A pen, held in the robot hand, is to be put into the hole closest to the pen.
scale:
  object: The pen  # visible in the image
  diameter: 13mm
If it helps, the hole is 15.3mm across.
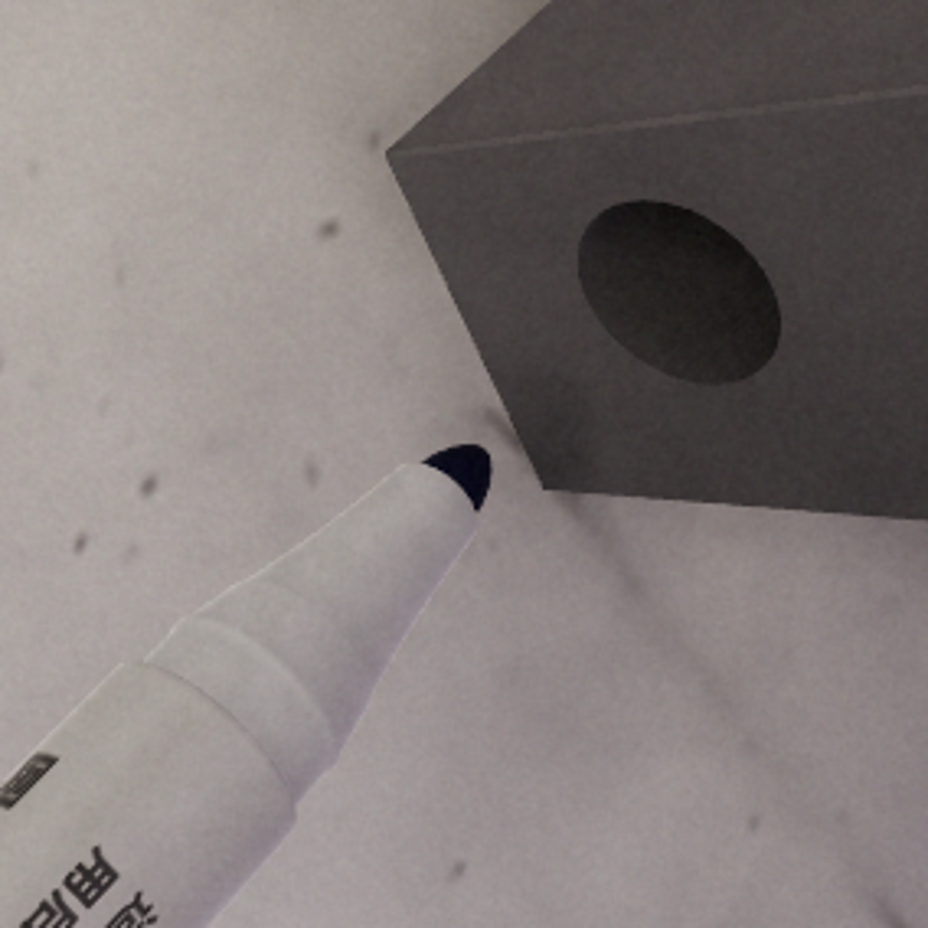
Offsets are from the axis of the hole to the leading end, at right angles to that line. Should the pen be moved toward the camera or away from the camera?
away from the camera
